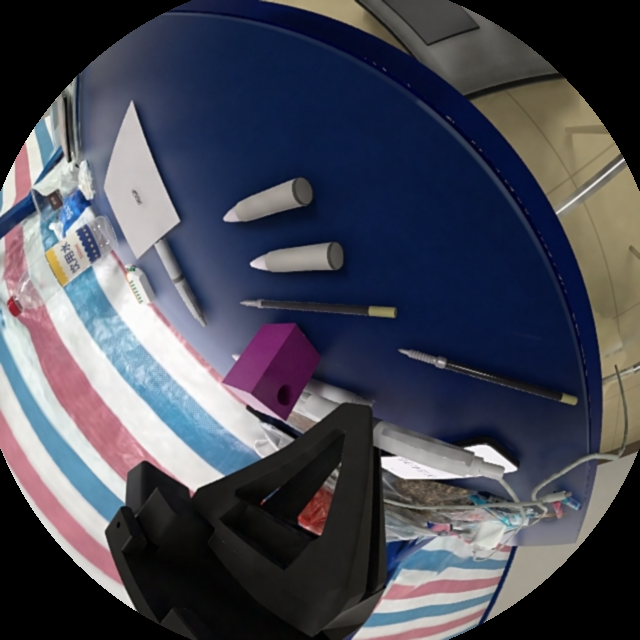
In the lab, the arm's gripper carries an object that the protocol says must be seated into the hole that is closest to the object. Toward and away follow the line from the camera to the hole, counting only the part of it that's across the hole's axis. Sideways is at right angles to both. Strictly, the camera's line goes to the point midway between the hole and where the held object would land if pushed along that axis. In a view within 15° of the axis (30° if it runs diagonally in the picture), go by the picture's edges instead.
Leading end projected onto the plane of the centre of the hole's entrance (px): [287, 397]
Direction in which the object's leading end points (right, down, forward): [-0.69, -0.08, 0.72]
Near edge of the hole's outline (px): [277, 392]
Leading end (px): [312, 403]
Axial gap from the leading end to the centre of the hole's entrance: 19.6 mm
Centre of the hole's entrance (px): [285, 395]
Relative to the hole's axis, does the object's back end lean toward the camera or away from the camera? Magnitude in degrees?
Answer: 3° toward
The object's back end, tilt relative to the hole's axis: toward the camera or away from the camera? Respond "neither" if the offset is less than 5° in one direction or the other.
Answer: neither
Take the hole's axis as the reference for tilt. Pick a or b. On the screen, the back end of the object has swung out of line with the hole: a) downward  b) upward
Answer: a
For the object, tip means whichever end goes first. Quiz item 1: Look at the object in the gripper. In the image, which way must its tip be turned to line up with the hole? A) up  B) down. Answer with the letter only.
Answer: B
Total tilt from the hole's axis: 9°
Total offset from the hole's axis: 2.1 mm
